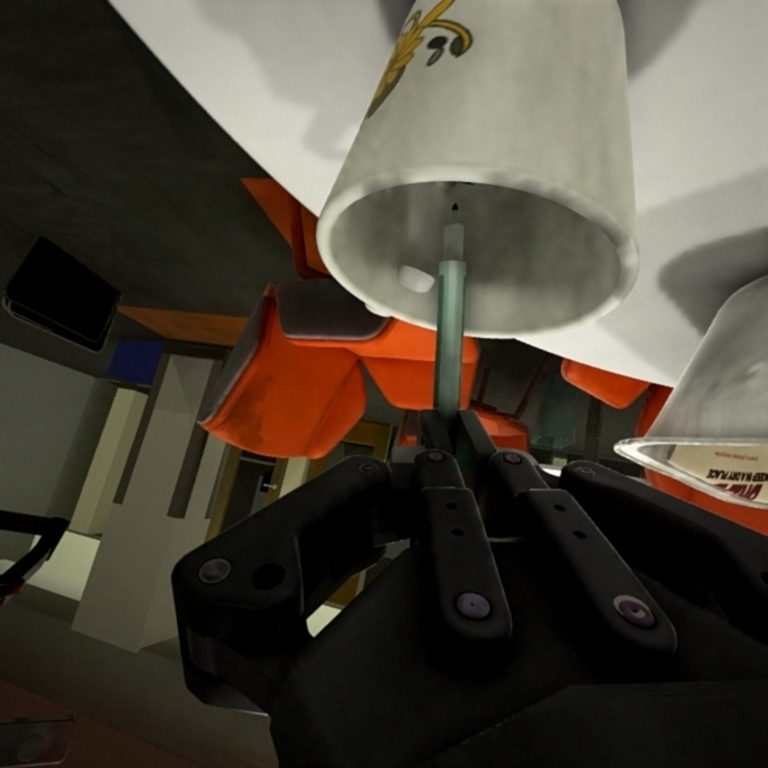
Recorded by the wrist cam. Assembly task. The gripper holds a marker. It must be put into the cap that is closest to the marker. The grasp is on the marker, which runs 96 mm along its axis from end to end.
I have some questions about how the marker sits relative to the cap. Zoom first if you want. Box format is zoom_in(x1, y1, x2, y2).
zoom_in(410, 160, 540, 290)
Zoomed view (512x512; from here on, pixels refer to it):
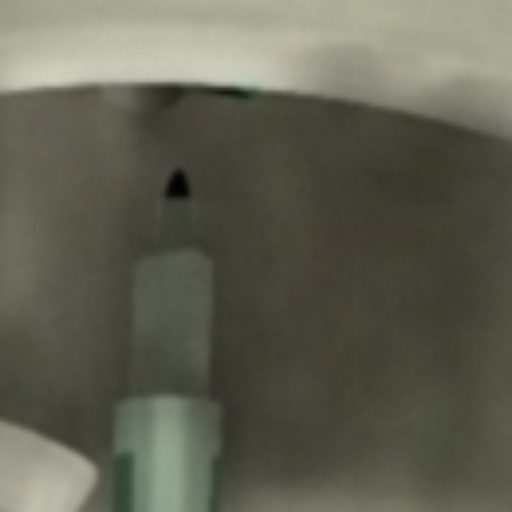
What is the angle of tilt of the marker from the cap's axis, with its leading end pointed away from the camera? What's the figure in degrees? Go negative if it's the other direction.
14
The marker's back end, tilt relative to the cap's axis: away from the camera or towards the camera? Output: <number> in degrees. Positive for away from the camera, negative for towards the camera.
-14
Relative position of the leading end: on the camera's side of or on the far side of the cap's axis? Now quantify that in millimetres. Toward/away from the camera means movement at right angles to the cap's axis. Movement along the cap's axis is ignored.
Can't tell exactly from this view: somewhere between 7 mm to the camera's side and 5 mm to the far side. I'd look again from closer, or from another side.
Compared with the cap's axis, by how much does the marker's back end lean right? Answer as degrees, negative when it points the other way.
13
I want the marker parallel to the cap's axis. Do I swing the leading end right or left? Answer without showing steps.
Right
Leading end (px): (178, 169)
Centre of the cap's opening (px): (203, 84)
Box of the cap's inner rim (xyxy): [164, 73, 242, 94]
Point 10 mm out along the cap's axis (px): (171, 200)
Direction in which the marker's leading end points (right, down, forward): [0.03, -1.00, -0.07]
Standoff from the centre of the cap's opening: 7 mm
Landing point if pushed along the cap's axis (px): (200, 87)
